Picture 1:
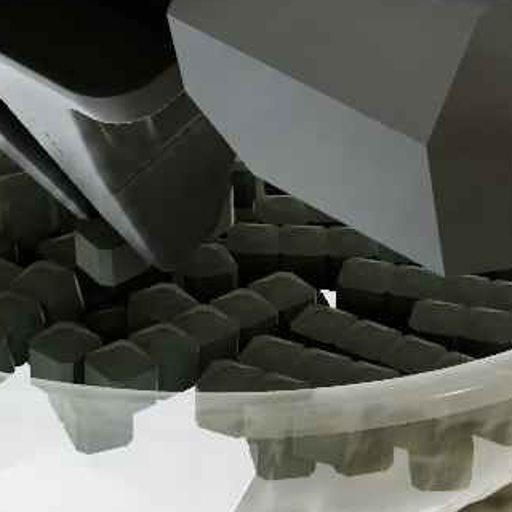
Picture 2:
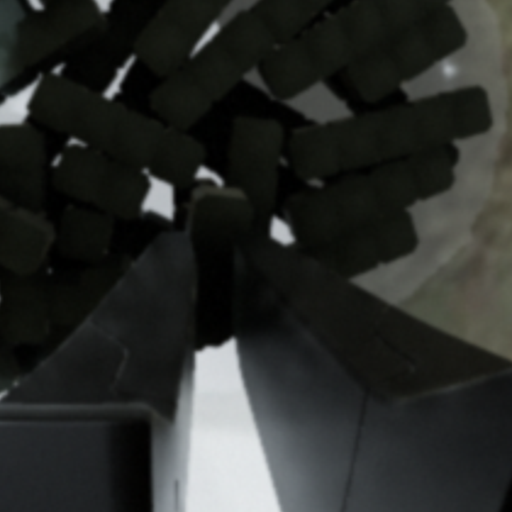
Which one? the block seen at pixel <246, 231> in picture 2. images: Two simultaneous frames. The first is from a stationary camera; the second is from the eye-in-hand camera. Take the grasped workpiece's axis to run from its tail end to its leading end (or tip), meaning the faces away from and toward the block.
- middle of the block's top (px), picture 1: (204, 319)
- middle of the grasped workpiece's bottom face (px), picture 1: (156, 242)
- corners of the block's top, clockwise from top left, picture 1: (78, 351), (285, 263), (323, 289), (115, 381)
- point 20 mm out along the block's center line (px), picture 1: (206, 202)
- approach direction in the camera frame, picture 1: [-0.08, 0.83, 0.55]
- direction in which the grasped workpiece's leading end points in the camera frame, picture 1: [-0.04, 0.77, 0.64]
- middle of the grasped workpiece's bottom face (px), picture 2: (208, 259)
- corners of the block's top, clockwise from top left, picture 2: (234, 115), (286, 121), (256, 340), (206, 336)
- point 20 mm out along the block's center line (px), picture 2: (265, 255)
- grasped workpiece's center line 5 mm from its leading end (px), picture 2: (211, 270)
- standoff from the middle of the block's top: 10.9 mm
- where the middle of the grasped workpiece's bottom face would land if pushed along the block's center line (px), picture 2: (202, 246)
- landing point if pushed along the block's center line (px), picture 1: (156, 305)
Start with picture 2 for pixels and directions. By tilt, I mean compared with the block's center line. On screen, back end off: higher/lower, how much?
Lower, 6°
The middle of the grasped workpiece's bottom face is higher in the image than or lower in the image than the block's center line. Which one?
lower
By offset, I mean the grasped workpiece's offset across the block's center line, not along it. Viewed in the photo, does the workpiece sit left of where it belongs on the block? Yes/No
Yes
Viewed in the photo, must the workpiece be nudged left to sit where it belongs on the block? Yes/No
No
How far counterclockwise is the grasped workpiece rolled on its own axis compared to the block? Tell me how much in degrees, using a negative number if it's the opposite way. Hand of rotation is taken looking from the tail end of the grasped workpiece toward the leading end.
-2
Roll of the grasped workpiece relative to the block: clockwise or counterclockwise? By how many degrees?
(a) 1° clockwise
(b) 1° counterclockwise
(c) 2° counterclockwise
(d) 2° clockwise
d
